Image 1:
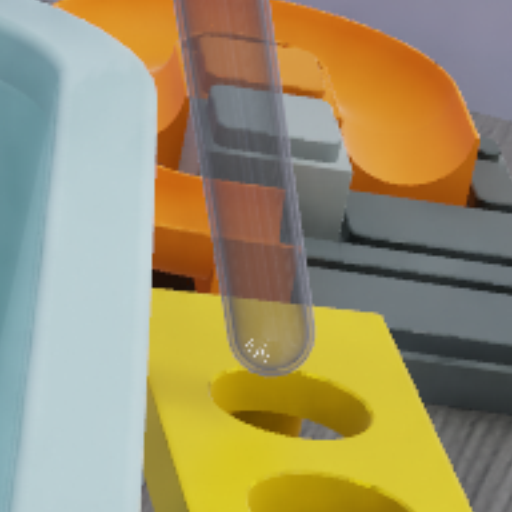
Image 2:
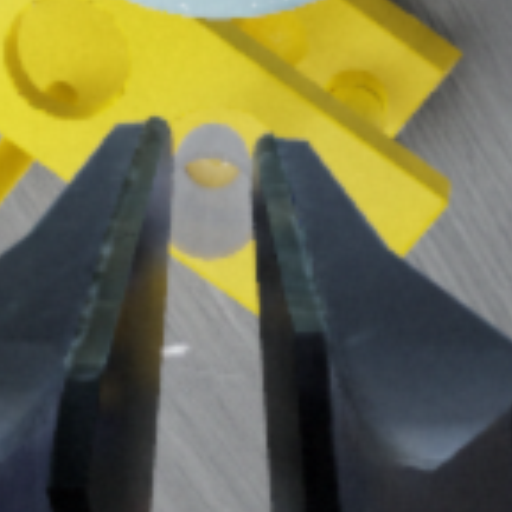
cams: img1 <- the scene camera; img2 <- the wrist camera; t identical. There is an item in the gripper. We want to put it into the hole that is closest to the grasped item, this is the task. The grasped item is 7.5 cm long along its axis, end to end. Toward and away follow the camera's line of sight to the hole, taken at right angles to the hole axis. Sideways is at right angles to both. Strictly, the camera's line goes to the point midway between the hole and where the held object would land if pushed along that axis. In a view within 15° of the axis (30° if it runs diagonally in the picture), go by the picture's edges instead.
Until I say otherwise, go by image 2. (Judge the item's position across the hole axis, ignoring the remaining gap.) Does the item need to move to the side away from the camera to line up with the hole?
Yes
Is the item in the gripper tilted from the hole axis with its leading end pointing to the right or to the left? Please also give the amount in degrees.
Left, 2°
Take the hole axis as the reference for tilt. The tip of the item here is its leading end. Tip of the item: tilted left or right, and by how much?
Left by 2°
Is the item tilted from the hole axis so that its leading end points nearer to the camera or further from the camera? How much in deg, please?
Further, 19°
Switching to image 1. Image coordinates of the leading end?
(277, 370)
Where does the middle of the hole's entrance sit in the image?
(291, 402)
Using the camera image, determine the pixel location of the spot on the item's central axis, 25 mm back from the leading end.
(251, 201)
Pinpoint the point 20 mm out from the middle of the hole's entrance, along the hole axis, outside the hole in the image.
(320, 263)
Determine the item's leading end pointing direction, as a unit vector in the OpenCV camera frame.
[0.15, 0.88, 0.45]
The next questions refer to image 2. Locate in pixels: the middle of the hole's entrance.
(219, 167)
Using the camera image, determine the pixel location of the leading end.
(213, 155)
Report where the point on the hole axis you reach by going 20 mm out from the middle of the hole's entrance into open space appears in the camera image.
(199, 214)
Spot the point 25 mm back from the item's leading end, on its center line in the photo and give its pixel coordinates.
(212, 168)
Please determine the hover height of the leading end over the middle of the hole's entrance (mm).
5.4 mm
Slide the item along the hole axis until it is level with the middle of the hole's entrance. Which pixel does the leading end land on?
(218, 144)
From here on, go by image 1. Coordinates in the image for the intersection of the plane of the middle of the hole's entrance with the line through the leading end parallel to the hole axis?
(269, 407)
